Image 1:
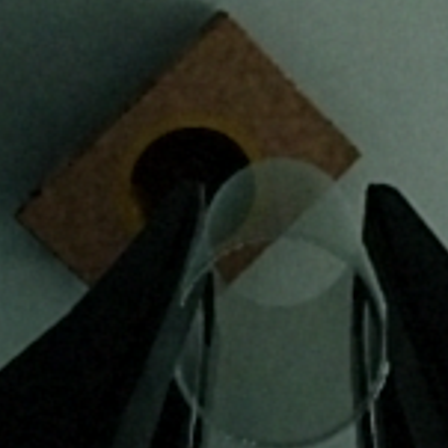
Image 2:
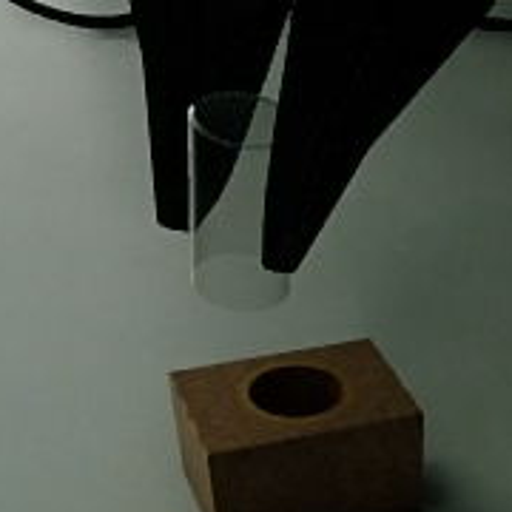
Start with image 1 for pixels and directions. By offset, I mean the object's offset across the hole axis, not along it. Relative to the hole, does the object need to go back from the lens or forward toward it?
Forward toward the lens, 3 mm.
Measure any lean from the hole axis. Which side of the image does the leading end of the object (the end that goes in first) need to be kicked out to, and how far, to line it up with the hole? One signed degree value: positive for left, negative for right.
7°
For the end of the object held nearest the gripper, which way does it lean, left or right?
left
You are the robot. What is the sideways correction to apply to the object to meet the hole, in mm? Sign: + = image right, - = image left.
-13 mm
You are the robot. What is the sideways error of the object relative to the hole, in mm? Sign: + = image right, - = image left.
+13 mm
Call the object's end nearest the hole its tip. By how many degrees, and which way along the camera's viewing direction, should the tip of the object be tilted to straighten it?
5° toward the camera
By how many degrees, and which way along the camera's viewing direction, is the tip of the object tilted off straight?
5° away from the camera
